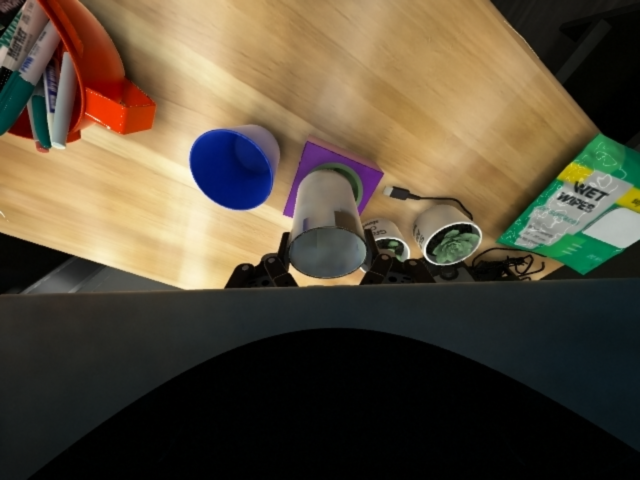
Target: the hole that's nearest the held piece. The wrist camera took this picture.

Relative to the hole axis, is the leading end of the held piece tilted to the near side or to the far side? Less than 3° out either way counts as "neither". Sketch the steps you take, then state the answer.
If it were straight, the held piece would be seen about 23° from end-on
It's seen about 33° from end-on
Its back end leans 33 - 23 = 10° to the far side, so its leading end points to the near side
Answer: near side
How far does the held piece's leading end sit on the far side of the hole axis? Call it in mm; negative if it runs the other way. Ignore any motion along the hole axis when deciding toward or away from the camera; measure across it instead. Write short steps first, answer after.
Leading end at [324, 193], hole at [331, 194]
Gap along the axis ≈ 10.6 mm
Pushed straight in, it lands at [324, 190]
Its miss has a component of 5.0 px to the near side
Scale that way ≈ 0.75 px/mm
Offset = 5.0 / 0.75 = 6.7 mm
Answer: -6.7
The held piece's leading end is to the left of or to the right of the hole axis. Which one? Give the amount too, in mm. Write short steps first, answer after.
Leading end at [324, 193], hole at [331, 194]
Gap along the axis ≈ 10.6 mm
Pushed straight in, it lands at [324, 190]
Its miss has a component of 6.8 px left
Scale that way ≈ 0.8 px/mm
Offset = 6.8 / 0.8 = 8.5 mm
Answer: left, 8.5 mm
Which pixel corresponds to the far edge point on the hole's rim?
[333, 217]
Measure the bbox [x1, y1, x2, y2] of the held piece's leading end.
[298, 168, 350, 214]
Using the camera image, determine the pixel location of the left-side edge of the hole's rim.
[305, 196]
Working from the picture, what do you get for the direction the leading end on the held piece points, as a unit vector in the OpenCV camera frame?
[-0.01, -0.72, 0.70]
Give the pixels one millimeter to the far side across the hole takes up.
0.7
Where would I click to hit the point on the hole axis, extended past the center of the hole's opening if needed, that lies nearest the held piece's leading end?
[332, 197]
